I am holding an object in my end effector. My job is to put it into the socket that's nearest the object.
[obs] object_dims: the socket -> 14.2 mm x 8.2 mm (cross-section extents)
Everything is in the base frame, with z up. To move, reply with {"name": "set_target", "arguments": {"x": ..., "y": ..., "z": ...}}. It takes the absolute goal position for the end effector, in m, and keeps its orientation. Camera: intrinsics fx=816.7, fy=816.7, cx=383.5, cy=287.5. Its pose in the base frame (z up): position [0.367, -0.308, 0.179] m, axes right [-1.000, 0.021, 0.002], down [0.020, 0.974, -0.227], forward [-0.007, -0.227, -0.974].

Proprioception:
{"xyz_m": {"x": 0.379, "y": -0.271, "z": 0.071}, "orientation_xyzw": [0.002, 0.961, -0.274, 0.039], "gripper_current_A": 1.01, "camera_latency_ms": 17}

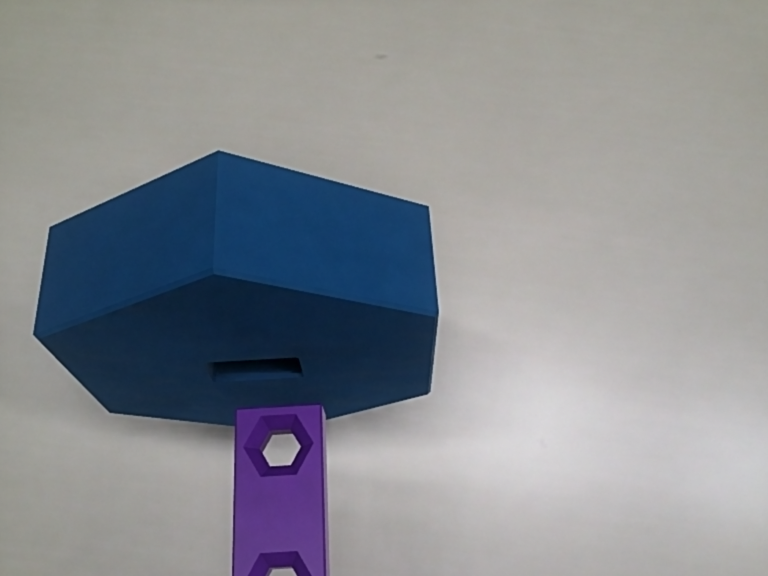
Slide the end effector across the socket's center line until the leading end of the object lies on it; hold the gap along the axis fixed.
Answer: {"name": "set_target", "arguments": {"x": 0.384, "y": -0.269, "z": 0.065}}
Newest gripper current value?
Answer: 1.01 A
